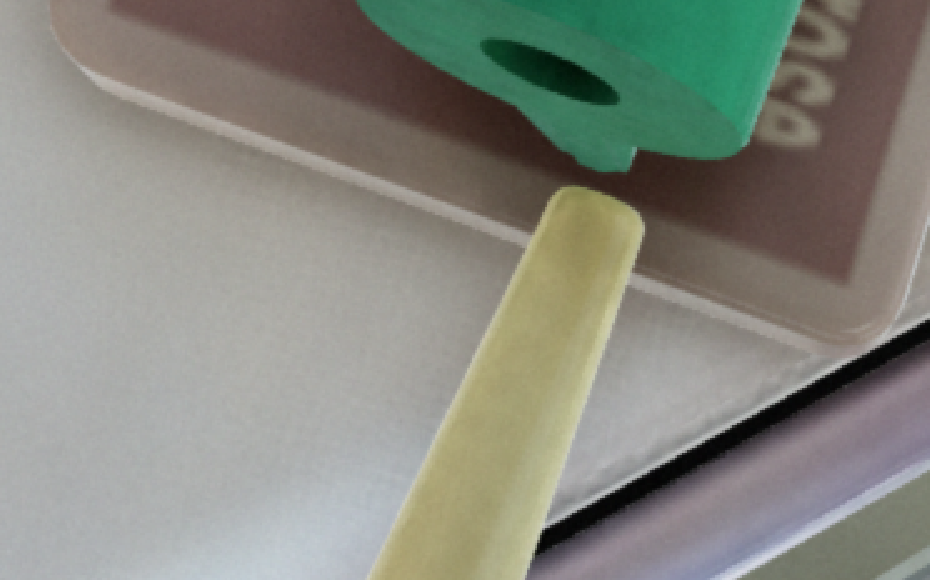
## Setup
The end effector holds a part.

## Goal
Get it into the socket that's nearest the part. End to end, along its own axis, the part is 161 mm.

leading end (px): [604, 200]
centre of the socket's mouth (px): [550, 72]
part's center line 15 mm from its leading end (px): [528, 392]
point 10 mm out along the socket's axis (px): [497, 204]
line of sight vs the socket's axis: 77 degrees
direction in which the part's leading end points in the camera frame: [0.33, -0.92, 0.19]
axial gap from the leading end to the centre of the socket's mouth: 5.3 mm
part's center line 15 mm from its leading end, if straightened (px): [528, 392]
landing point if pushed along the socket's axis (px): [630, 133]
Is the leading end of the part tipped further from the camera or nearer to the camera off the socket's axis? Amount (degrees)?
0 degrees
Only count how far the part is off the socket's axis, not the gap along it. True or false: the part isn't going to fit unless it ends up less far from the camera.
True
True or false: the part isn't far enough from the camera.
False
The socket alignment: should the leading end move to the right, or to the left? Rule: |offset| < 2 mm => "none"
left
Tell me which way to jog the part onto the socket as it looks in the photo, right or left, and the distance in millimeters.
Left, 6.8 millimeters
